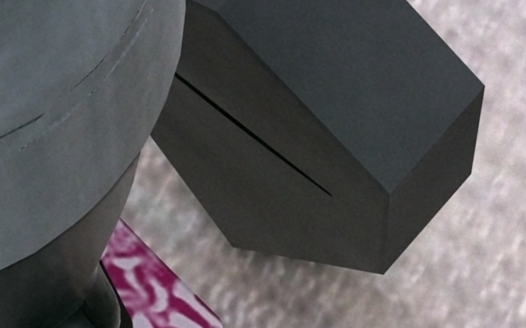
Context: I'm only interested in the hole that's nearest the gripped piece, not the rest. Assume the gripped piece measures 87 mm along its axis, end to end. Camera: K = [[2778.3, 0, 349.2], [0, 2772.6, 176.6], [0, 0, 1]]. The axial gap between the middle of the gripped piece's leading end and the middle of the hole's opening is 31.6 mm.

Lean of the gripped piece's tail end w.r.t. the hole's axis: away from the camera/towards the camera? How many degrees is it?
12 degrees towards

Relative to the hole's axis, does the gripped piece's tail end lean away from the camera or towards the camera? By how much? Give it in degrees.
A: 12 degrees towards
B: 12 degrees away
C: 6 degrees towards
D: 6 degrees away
A

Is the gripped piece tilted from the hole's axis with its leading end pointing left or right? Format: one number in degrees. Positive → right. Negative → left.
+10

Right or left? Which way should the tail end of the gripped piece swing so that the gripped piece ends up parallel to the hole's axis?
Right

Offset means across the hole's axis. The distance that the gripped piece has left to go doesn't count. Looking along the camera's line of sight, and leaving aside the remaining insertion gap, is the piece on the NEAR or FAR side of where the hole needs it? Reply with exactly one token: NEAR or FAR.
NEAR
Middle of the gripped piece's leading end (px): (133, 226)
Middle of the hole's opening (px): (222, 111)
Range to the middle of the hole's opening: 57.7 cm
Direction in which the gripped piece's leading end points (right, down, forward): [0.70, -0.53, 0.48]
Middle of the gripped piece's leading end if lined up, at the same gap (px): (122, 221)
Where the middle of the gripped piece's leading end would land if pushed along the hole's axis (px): (234, 116)
